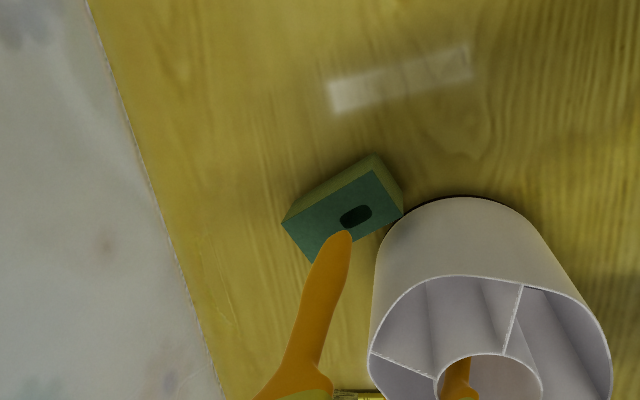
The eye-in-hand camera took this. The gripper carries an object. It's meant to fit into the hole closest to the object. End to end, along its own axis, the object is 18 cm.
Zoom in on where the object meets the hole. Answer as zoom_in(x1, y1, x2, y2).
zoom_in(280, 160, 430, 310)
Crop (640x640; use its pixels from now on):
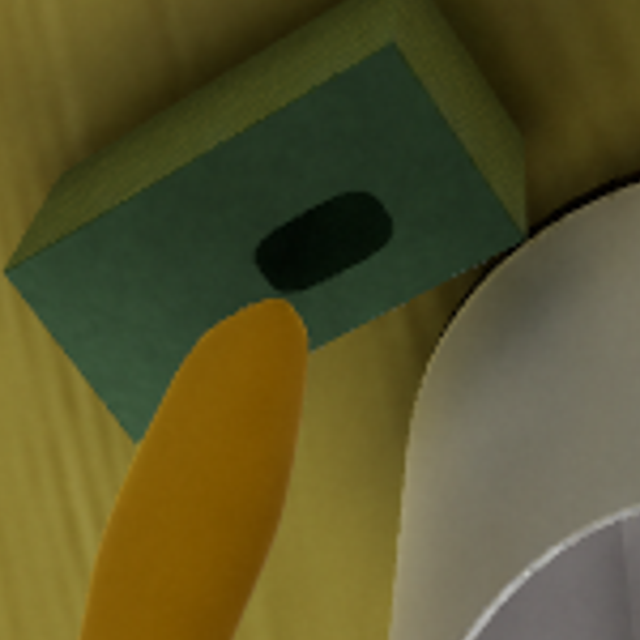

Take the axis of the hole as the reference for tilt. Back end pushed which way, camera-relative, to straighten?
Toward the camera.

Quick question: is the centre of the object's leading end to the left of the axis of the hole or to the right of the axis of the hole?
left

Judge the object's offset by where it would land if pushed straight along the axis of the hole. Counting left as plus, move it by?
-6.7 mm

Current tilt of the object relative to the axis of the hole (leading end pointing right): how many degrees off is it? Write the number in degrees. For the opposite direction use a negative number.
+1
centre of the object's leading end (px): [255, 321]
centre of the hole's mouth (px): [323, 242]
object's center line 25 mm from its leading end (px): [224, 421]
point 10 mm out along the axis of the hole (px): [316, 271]
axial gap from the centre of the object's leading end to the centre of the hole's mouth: 29.7 mm
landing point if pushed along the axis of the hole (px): [281, 229]
